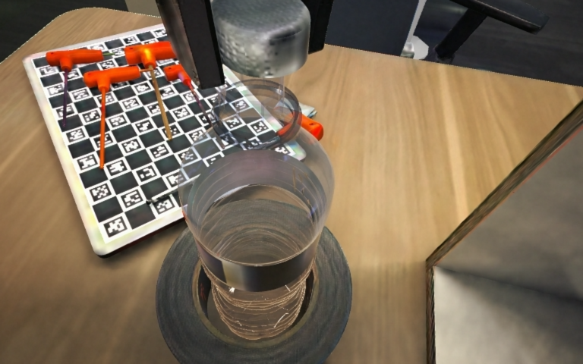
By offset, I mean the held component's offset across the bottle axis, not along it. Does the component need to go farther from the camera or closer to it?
Closer to the camera, by 1.4 mm.

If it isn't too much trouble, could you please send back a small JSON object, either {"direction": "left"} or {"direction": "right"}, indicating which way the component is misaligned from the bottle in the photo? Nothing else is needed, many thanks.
{"direction": "right"}
